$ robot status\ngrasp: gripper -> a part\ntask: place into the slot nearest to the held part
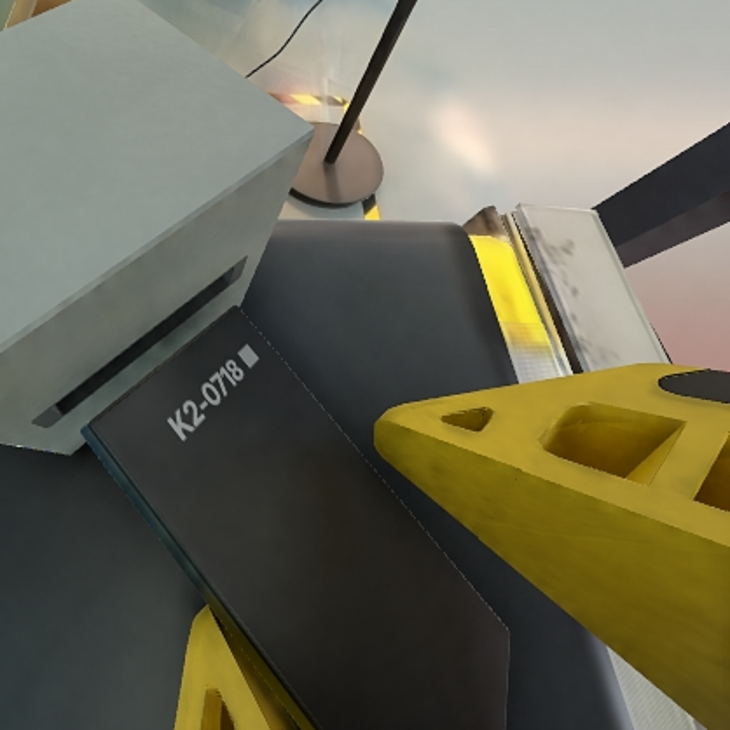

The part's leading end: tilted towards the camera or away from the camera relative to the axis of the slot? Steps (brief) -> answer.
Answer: If it were straight, the part would be seen about 77° from end-on
It's seen about 90° from end-on
Its back end leans 90 - 77 = 13° away from the camera, so its leading end points towards the camera
=> Towards
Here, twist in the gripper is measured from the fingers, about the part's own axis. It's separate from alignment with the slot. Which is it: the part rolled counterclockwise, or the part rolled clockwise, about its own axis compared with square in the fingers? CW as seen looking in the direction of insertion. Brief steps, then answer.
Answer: Across its leading end, its midline runs from (81, 427) to (229, 308)
Square in the fingers, that would run from (77, 431) to (248, 293)
So it's rolled about 24° clockwise
=> Clockwise
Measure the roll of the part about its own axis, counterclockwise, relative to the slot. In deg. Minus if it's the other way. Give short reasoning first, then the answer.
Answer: Across its leading end, its midline runs from (81, 427) to (229, 308)
Matched to the slot, that would run from (77, 431) to (248, 293)
So it's rolled about 24° clockwise
=> -24
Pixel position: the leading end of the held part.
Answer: (169, 356)
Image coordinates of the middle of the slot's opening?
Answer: (151, 338)
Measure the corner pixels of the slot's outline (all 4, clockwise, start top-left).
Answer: (49, 408), (235, 265), (229, 285), (63, 416)
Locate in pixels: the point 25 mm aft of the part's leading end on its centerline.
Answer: (250, 457)
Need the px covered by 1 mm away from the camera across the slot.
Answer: 1.3
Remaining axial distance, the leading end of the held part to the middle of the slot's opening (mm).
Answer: 6.1 mm
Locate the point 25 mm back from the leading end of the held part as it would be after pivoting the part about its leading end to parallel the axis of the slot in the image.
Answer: (259, 459)
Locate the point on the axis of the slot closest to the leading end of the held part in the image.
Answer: (170, 360)
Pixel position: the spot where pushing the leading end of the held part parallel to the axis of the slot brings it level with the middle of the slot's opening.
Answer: (150, 334)
